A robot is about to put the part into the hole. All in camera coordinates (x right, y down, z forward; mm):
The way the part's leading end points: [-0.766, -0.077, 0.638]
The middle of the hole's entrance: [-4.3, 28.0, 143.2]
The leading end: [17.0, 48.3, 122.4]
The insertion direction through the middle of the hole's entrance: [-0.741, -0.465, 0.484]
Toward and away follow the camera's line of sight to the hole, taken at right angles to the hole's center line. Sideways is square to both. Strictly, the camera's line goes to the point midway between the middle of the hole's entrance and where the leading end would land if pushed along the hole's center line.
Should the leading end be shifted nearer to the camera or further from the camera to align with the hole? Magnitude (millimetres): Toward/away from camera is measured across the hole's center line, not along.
further, 2.7 mm

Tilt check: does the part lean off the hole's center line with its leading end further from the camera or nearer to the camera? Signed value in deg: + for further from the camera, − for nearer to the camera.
18

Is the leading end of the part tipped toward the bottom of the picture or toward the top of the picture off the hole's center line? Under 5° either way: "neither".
down

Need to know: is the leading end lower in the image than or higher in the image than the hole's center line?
lower
